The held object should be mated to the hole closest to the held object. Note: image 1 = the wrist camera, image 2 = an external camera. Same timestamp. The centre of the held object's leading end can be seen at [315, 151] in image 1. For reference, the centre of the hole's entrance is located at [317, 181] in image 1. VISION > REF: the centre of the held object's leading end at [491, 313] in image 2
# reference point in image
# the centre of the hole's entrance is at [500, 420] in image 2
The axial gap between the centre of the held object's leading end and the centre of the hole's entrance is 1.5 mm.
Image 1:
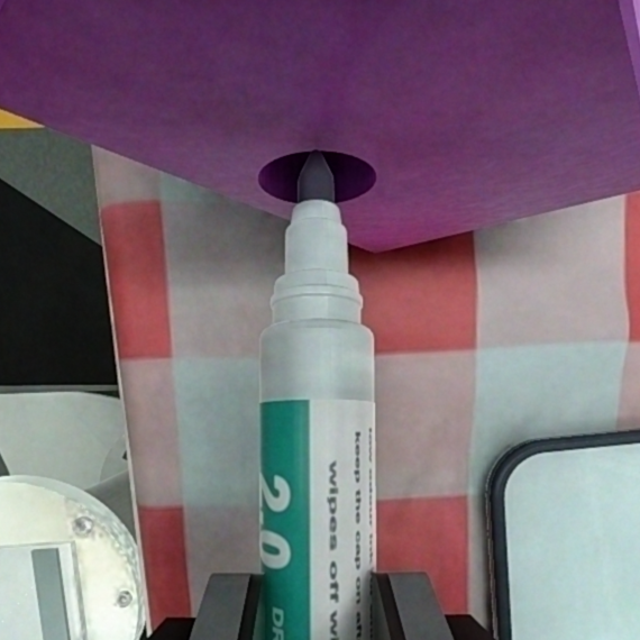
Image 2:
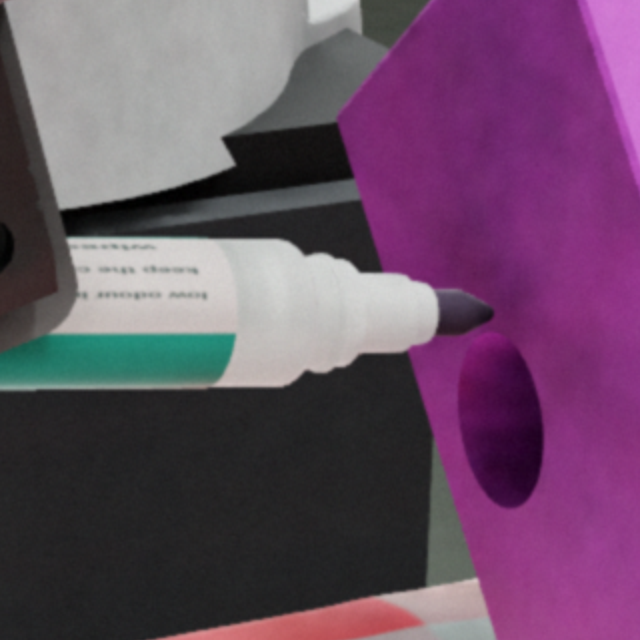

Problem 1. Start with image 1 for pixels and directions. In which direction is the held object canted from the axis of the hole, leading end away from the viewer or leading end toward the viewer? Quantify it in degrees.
away, 7°
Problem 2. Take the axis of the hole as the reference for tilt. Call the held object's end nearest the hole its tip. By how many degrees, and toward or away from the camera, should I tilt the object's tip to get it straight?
7 degrees, toward the camera.
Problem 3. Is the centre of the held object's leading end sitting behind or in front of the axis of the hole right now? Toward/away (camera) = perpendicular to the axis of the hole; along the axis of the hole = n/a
in front
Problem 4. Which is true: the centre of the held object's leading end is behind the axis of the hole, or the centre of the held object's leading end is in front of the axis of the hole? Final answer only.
in front
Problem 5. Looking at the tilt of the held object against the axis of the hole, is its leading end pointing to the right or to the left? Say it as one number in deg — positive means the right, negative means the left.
0
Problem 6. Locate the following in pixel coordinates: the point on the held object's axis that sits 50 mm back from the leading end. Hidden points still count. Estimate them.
[317, 501]
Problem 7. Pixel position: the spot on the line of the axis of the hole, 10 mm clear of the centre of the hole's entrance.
[317, 241]
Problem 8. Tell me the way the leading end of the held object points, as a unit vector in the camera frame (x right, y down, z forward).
[0.00, -1.00, 0.01]
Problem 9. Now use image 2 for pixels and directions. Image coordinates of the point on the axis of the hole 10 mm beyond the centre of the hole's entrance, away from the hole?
[422, 431]
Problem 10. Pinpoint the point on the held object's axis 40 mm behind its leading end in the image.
[171, 313]
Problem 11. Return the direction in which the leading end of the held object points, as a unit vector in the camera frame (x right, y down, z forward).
[0.84, -0.01, 0.53]
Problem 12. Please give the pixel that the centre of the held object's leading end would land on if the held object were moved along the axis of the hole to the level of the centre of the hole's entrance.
[503, 311]
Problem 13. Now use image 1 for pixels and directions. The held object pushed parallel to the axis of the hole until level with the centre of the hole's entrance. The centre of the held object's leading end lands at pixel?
[315, 140]
